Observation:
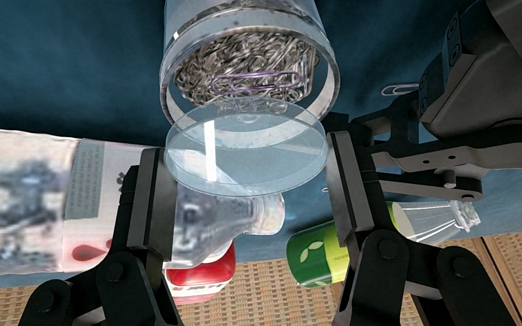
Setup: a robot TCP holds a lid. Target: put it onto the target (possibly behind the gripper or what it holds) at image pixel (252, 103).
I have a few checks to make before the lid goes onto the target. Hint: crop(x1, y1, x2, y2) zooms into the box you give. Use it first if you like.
crop(80, 0, 370, 290)
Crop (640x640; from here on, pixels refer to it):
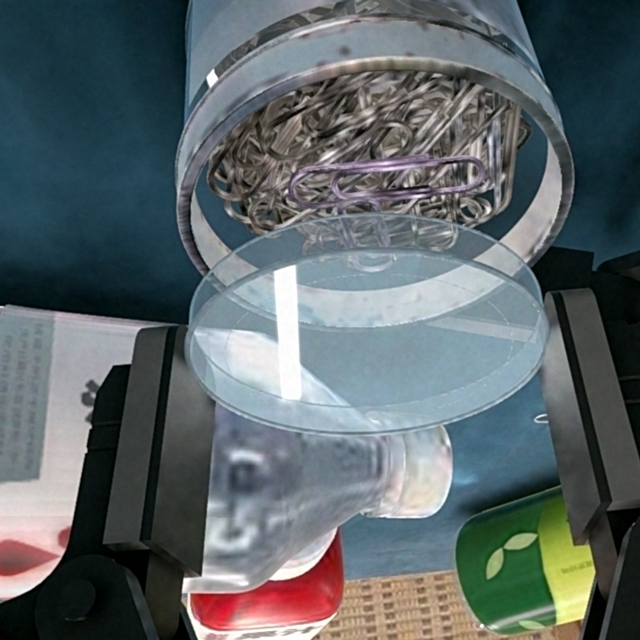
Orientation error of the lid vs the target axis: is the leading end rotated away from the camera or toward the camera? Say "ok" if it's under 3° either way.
ok
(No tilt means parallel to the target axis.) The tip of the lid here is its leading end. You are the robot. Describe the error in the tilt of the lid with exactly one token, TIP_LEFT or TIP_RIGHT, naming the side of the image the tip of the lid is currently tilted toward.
TIP_RIGHT
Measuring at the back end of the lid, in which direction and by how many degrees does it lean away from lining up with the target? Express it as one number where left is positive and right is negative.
+3.3°
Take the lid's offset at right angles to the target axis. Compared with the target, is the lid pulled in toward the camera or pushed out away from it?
Pushed out
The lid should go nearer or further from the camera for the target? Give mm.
Nearer, 24.4 mm.
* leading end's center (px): [369, 330]
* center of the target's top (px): [380, 229]
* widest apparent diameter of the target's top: 397 px
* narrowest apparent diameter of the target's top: 273 px
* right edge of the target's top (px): [573, 204]
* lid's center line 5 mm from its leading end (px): [370, 354]
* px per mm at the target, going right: 6.8
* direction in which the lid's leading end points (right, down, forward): [-0.07, -0.87, 0.50]
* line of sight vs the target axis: 49.6°
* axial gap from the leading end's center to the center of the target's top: 2.0 mm
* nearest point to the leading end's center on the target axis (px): [382, 239]
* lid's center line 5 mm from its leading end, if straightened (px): [372, 354]
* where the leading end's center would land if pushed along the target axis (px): [367, 321]
